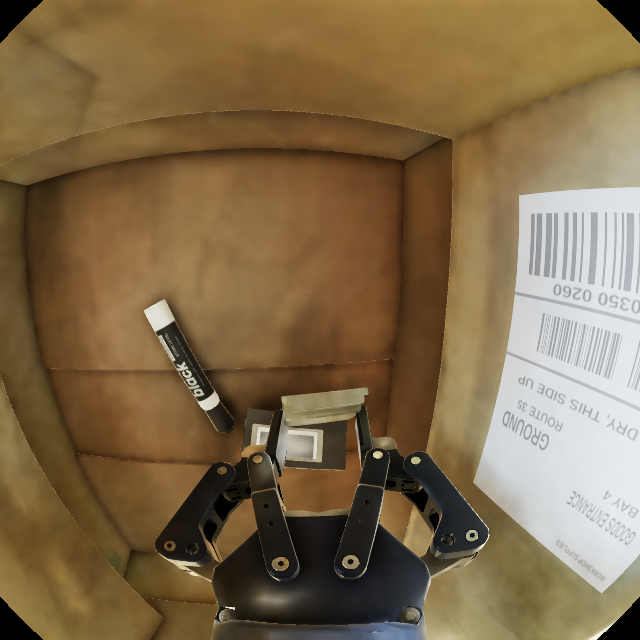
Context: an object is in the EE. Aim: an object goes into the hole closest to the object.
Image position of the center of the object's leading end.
[316, 408]

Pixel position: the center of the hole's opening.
[286, 443]

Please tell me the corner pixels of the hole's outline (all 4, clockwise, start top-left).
[258, 426], [317, 432], [316, 459], [255, 454]

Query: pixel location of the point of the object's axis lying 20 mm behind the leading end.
[321, 409]

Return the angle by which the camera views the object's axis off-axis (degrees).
9

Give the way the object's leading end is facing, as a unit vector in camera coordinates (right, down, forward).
[-0.17, 0.26, 0.95]

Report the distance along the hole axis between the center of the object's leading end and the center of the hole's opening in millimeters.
Unclear when looking along the axis: roughly 32 to 55 mm. A side view would settle it.

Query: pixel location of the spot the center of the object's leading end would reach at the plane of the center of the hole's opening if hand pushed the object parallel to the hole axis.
[311, 418]

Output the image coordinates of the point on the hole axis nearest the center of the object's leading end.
[287, 437]

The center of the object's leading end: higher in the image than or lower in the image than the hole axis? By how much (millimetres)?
19.7 mm higher

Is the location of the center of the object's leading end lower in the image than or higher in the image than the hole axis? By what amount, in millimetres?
19.7 mm higher

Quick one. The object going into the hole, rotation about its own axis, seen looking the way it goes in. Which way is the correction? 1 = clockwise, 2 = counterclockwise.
1

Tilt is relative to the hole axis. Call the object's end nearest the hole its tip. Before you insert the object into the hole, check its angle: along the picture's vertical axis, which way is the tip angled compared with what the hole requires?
Up

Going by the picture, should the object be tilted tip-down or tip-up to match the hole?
tip-down
